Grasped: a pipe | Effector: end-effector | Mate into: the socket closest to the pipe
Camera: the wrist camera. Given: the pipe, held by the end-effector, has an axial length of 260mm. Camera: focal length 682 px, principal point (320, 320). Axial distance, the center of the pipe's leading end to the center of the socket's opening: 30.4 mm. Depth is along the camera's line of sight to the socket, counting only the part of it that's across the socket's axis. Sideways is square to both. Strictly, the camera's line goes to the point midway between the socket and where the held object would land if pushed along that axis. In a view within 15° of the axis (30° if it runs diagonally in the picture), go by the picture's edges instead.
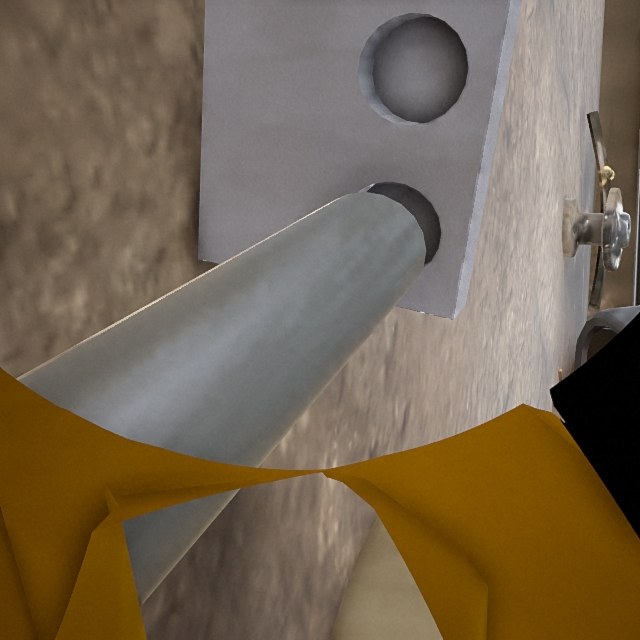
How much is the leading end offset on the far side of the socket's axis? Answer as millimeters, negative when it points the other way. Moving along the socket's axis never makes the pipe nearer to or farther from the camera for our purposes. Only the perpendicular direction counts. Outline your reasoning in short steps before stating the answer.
Leading end at (368, 246), socket at (389, 230)
Gap along the axis ≈ 30.4 mm
Pushed straight in, it lands at (408, 222)
Its miss has a component of 20.6 px nearer to the camera
Scale that way ≈ 3.56 px/mm
Offset = 20.6 / 3.56 = 5.8 mm
Answer: -5.8

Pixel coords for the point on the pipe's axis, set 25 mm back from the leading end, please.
(327, 279)

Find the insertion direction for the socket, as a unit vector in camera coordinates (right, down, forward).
[0.41, -0.30, 0.86]

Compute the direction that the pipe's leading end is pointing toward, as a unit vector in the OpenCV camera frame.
[0.38, -0.35, 0.86]
